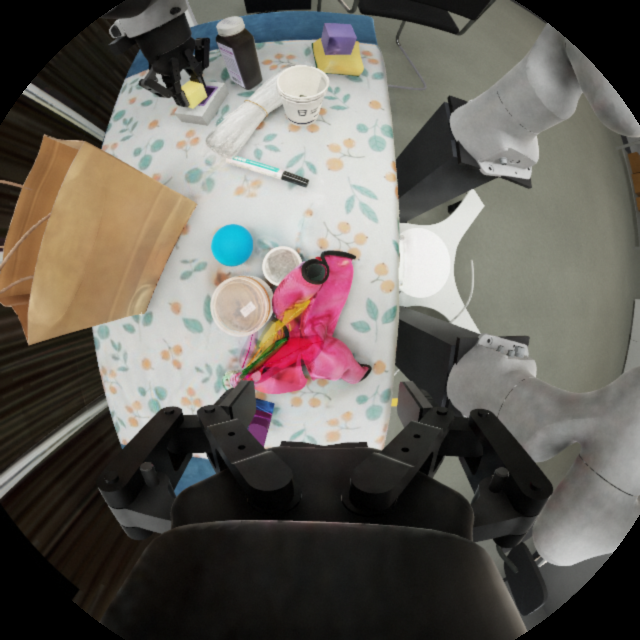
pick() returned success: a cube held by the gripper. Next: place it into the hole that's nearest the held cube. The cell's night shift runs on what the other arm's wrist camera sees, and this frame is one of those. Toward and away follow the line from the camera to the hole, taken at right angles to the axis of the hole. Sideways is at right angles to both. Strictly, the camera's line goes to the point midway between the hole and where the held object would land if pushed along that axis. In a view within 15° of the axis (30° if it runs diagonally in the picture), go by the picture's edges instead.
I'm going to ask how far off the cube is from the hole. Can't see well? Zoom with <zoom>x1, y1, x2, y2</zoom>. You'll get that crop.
<zoom>130, 60, 230, 160</zoom>
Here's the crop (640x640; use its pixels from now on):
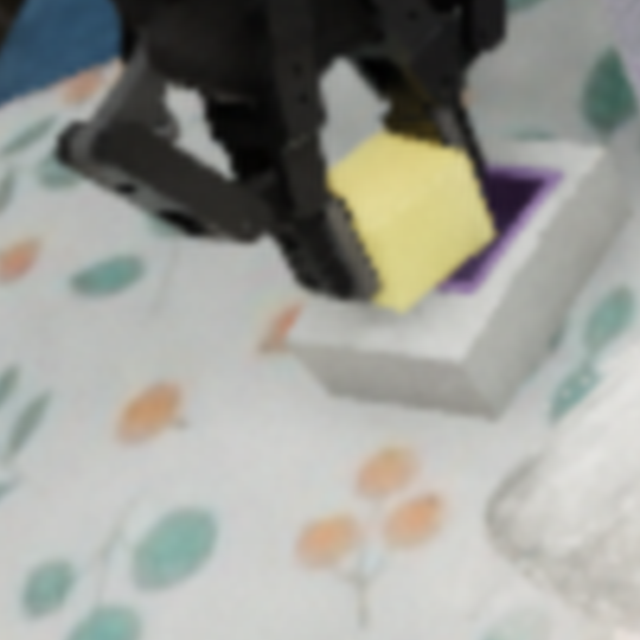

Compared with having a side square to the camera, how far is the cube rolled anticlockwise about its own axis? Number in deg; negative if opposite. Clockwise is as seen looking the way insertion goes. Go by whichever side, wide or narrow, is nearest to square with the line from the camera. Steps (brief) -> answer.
Across its leading end, its midline runs from (361, 301) to (449, 222)
Square to the camera, that would run from (344, 286) to (466, 236)
So it's rolled about 34° anticlockwise
So: 34

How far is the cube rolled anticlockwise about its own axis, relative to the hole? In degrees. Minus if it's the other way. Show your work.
Across its leading end, its midline runs from (361, 301) to (449, 222)
Matched to the hole, that would run from (369, 302) to (441, 221)
So it's rolled about 10° clockwise
So: -10

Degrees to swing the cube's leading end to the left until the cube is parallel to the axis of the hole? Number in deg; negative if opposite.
-9

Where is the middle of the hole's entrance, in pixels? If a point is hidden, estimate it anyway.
(451, 224)

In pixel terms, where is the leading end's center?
(405, 260)

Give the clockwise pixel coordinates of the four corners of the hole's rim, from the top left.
(429, 169), (547, 179), (476, 283), (358, 271)

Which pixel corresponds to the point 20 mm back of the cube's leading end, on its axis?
(388, 213)

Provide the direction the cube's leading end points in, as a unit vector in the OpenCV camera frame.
[-0.14, 0.00, 0.99]

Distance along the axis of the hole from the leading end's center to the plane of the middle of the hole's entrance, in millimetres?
Unclear at this size: roughly 0 to 41 mm. A closer look would help.

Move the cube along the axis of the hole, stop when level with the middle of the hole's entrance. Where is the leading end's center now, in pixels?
(410, 268)

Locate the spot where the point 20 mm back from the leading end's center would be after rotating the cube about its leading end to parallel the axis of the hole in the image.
(379, 222)
